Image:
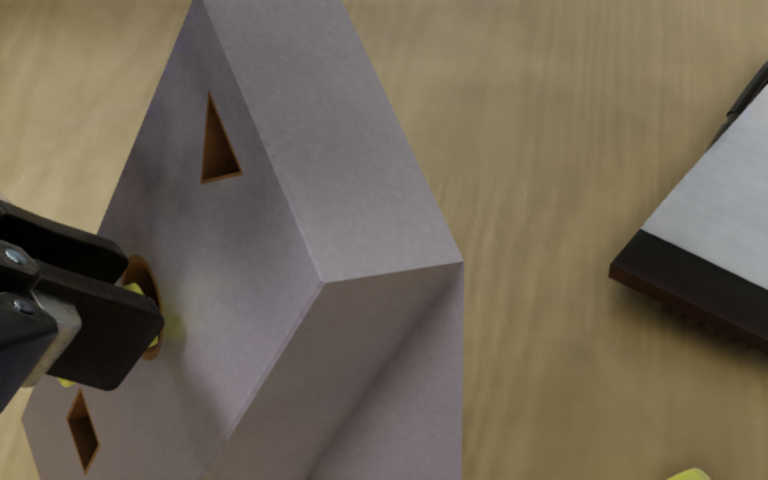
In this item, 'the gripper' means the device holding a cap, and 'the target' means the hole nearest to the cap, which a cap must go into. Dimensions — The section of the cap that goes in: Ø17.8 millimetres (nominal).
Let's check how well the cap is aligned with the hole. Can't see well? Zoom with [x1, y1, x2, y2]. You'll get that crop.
[80, 250, 270, 440]
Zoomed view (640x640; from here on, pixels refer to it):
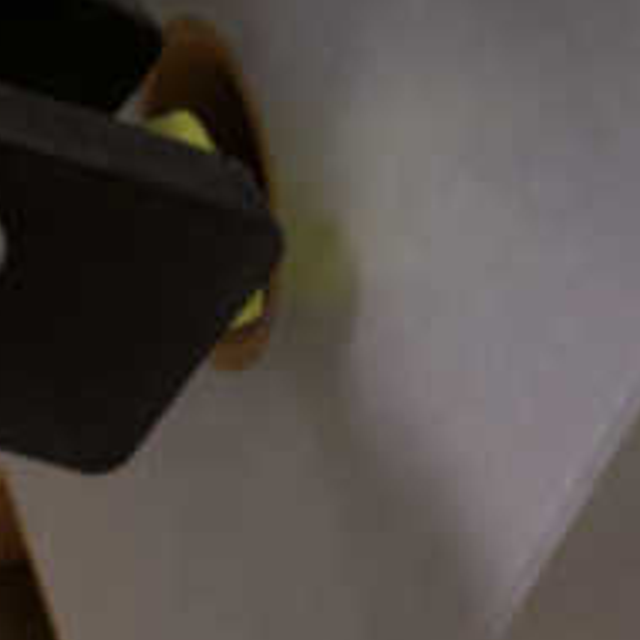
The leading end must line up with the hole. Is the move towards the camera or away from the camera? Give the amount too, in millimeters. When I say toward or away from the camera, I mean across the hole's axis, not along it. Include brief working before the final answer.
Leading end at (218, 214), hole at (208, 194)
Gap along the axis ≈ 4.3 mm
Pushed straight in, it lands at (277, 204)
Its miss has a component of 67.3 px towards the camera
Scale that way ≈ 5.47 px/mm
Offset = 67.3 / 5.47 = 12.3 mm
Answer: away, 12.3 mm
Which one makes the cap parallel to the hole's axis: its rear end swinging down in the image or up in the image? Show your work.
Leading end at (218, 214)
10 mm back along its center line: (78, 266)
If it were straight, that would be at (77, 236)
The difference has a component of 30.3 px down in the image
At about 15.15 px/mm, that's 30.3 / 15.15 = 2.0 mm
Its rear end leans asin(2.0 / 10) = 12° that way, so its leading end points up in the image
Answer: up
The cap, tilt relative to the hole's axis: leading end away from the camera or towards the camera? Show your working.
If it were straight, the cap would be seen about 69° from end-on
It's seen about 77° from end-on
Its rear end leans 77 - 69 = 8° away from the camera, so its leading end points towards the camera
Answer: towards
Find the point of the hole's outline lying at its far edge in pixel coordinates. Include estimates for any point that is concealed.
(151, 203)
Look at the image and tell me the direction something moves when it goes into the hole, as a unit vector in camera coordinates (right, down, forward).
[0.86, -0.12, 0.50]
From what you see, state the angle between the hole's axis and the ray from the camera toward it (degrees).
69°
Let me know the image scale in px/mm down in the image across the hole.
14.5
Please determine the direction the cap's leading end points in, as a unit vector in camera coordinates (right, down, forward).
[0.87, -0.33, 0.36]
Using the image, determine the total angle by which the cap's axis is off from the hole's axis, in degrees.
14°
